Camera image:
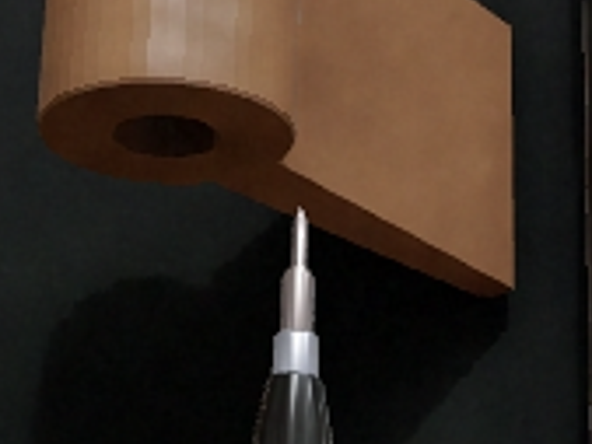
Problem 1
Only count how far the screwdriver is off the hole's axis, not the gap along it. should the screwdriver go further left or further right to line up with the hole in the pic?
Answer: further left
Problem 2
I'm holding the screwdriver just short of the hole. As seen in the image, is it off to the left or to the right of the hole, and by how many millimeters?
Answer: To the right, 17.2 mm
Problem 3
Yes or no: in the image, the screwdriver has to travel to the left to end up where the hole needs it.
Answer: Yes
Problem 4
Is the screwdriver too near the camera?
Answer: Yes
